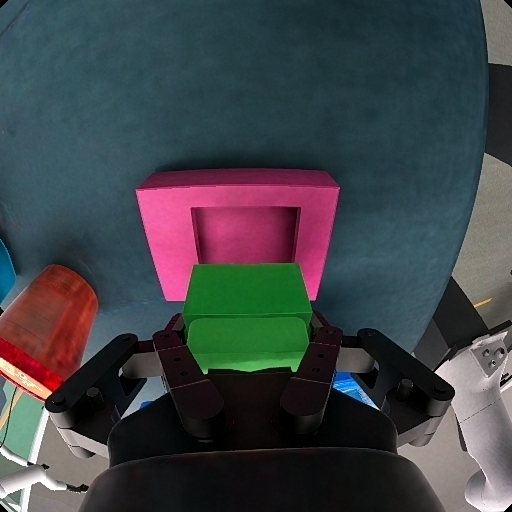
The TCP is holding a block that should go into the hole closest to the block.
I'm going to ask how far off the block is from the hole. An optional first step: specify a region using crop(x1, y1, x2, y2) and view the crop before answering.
crop(120, 190, 370, 440)
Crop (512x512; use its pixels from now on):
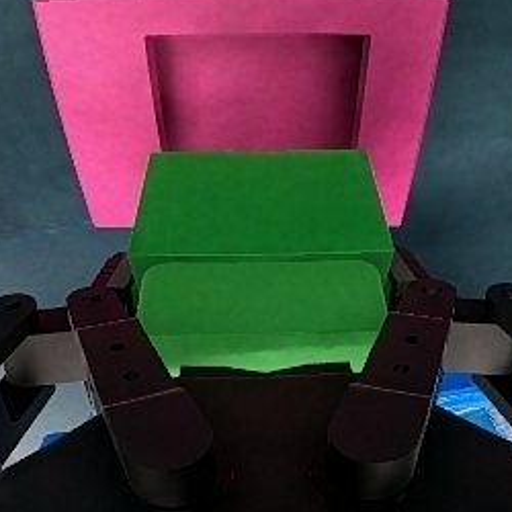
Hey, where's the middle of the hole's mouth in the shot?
[258, 126]
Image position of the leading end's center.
[259, 225]
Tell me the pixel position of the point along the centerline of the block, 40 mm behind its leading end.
[262, 334]
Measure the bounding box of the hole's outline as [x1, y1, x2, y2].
[143, 34, 371, 199]
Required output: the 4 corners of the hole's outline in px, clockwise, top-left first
[143, 35], [371, 34], [349, 198], [169, 199]
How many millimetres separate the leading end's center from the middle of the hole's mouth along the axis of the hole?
24 mm
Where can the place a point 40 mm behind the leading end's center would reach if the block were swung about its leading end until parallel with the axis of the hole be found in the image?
[259, 333]
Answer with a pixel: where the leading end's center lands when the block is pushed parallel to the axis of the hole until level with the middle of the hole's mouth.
[259, 175]
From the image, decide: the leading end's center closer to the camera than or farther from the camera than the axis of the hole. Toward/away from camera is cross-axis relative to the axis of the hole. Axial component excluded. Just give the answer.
Farther
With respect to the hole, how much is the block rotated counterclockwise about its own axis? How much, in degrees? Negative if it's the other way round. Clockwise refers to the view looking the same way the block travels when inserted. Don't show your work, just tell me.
0
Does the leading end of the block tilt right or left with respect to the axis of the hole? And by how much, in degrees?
Left, 1°
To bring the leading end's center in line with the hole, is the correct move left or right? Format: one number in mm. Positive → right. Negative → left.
-1
